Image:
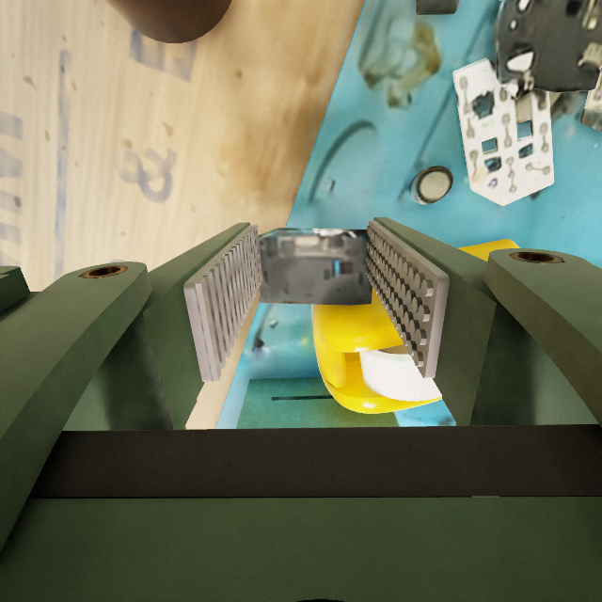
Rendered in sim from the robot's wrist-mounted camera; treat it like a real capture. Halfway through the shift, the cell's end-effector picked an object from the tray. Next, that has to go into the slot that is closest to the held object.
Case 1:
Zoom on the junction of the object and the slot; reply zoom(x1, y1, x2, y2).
zoom(150, 100, 500, 450)
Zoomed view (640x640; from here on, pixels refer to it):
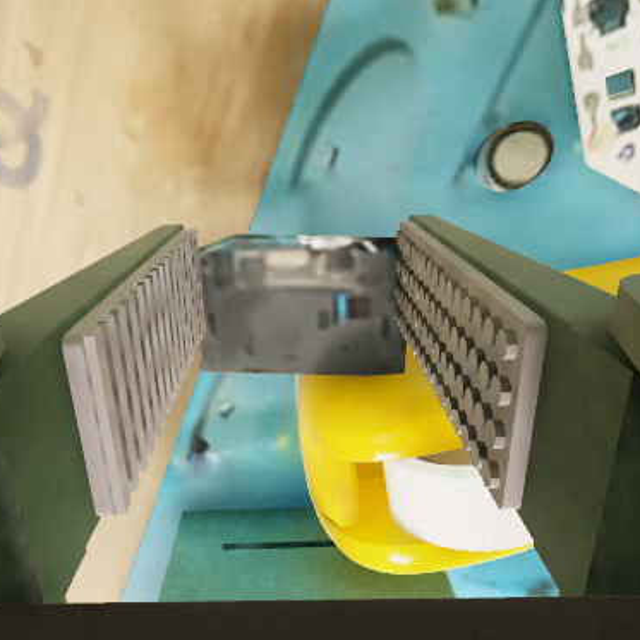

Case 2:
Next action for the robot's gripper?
Swing the object's back end 9° away from the camera, pivoting on its leading end. Turn it 7° counterclockwise, as seen from its back end. Shift the object 12 mm away from the camera. Then guide it straight in.

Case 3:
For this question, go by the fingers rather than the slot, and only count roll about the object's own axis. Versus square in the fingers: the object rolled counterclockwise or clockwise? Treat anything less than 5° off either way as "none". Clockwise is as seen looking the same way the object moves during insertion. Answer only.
clockwise

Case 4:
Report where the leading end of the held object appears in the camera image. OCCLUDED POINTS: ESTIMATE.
(300, 373)

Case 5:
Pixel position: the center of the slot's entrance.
(305, 544)

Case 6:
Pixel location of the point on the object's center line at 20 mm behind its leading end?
(297, 294)

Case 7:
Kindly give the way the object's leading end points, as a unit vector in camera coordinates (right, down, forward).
[0.05, 0.86, 0.51]

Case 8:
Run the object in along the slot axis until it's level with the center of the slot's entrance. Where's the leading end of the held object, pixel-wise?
(306, 573)

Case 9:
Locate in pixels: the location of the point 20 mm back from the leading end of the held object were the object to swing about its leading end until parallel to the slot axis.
(297, 289)

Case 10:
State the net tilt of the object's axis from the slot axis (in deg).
9
